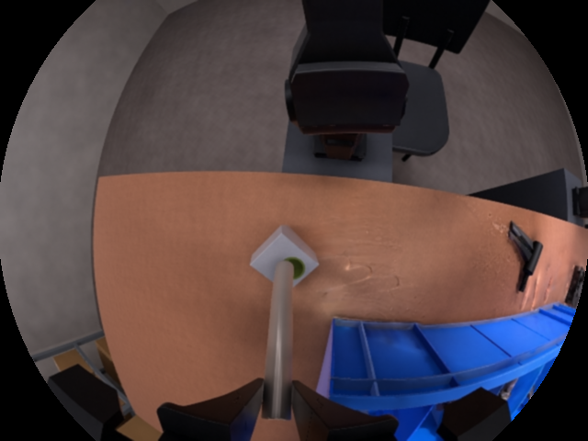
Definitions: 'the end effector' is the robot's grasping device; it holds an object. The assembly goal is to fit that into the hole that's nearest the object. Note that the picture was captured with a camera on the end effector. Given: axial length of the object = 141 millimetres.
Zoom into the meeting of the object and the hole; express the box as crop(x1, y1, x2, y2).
crop(230, 220, 340, 330)
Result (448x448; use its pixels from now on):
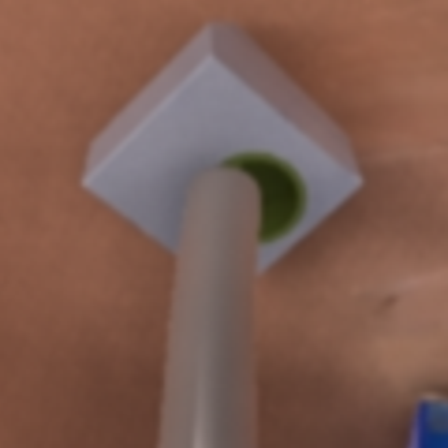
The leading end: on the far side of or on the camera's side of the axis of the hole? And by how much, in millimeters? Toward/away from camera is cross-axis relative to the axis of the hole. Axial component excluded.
Camera's side, 8.6 mm
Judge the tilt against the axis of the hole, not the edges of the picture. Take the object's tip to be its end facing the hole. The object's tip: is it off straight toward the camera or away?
Toward, by 14°.
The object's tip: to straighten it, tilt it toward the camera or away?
Away, by 14°.
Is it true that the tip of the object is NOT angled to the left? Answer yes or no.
yes
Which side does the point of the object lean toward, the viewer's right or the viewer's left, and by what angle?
The viewer's right, 6°
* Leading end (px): (224, 189)
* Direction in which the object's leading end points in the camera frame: [0.01, -0.54, 0.84]
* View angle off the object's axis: 45 degrees
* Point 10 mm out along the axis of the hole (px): (256, 220)
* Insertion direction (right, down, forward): [-0.07, -0.31, 0.95]
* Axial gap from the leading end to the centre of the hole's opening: 7.6 mm
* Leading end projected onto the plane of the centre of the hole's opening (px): (223, 174)
